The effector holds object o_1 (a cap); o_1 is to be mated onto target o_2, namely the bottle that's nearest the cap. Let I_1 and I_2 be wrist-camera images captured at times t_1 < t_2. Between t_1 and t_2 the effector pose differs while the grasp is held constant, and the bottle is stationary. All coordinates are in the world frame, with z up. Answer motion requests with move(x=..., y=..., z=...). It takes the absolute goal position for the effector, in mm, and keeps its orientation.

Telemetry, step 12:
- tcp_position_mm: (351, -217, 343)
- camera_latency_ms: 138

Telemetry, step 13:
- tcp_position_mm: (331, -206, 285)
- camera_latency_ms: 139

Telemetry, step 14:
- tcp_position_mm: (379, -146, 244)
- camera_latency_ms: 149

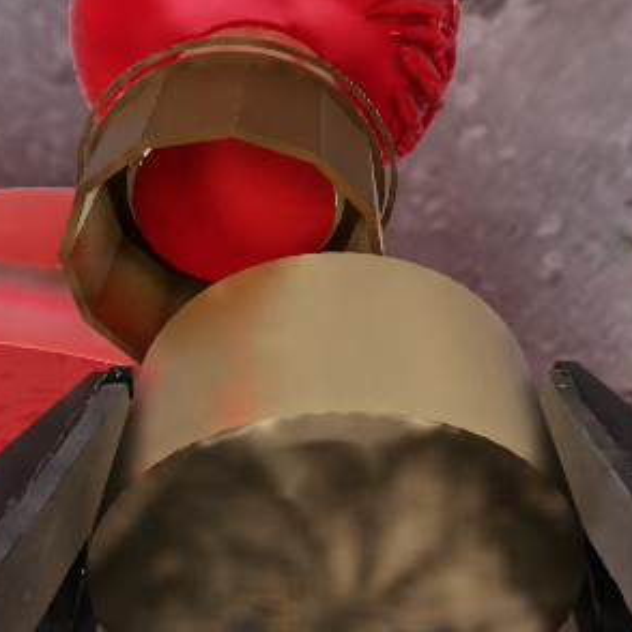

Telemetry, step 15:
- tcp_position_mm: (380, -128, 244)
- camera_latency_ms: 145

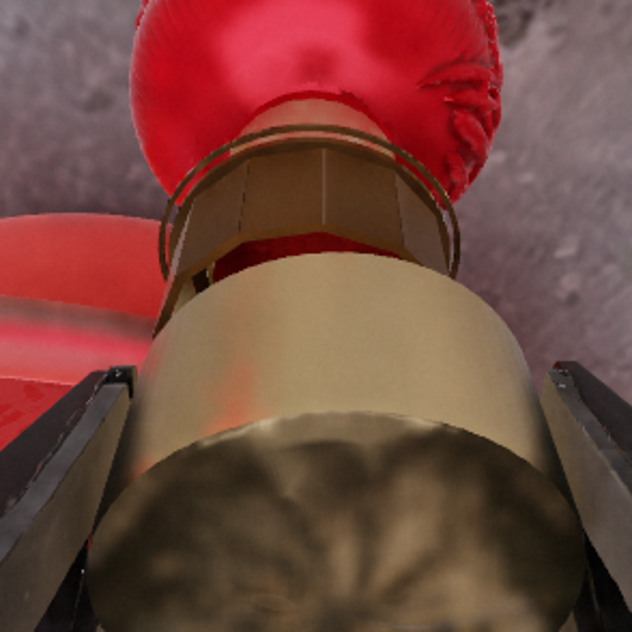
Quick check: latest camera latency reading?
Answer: 145 ms
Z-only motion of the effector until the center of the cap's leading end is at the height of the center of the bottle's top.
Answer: move(x=380, y=-128, z=232)
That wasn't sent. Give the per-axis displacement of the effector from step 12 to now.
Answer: (29, 89, -99)
